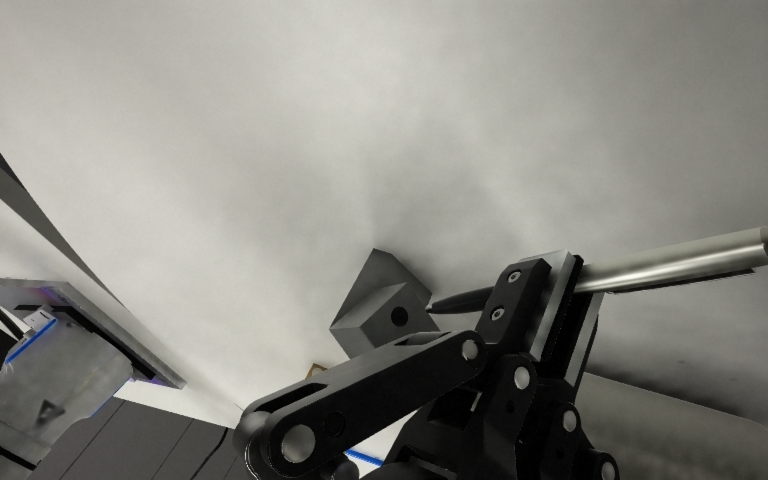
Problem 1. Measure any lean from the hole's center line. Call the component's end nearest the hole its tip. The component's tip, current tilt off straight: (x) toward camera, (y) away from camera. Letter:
x
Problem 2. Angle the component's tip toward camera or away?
away
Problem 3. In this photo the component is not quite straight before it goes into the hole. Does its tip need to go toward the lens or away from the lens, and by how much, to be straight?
Away from the lens, 2°
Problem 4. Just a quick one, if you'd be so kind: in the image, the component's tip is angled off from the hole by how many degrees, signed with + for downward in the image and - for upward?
+2°
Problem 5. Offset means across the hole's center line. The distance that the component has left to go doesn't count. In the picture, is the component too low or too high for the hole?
It's too high in the picture.
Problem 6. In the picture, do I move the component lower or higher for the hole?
Move it lower in the picture.
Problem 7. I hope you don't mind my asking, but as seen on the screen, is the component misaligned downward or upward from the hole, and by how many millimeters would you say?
Upward, 2 mm
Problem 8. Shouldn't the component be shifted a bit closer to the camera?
Yes
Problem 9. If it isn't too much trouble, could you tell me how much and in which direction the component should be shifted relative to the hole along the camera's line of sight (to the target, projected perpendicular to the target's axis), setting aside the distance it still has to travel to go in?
2 mm toward the camera
